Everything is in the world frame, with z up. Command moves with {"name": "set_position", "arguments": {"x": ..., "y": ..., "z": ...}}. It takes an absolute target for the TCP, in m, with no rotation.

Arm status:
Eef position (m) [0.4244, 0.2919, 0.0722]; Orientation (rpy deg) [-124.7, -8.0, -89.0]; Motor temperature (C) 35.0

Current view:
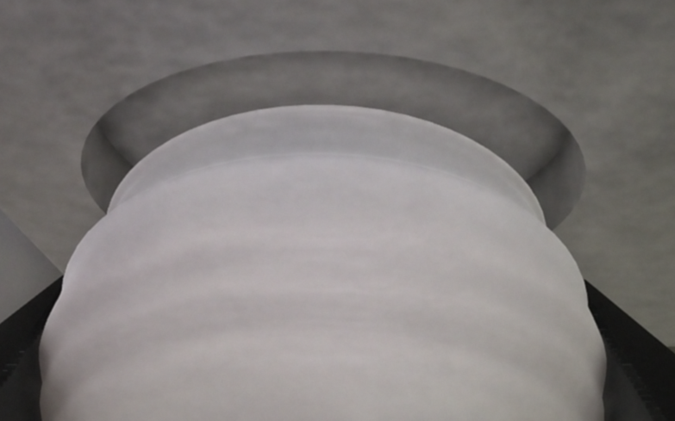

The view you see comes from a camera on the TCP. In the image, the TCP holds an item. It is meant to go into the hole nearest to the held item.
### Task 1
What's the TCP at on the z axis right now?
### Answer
0.0722 m
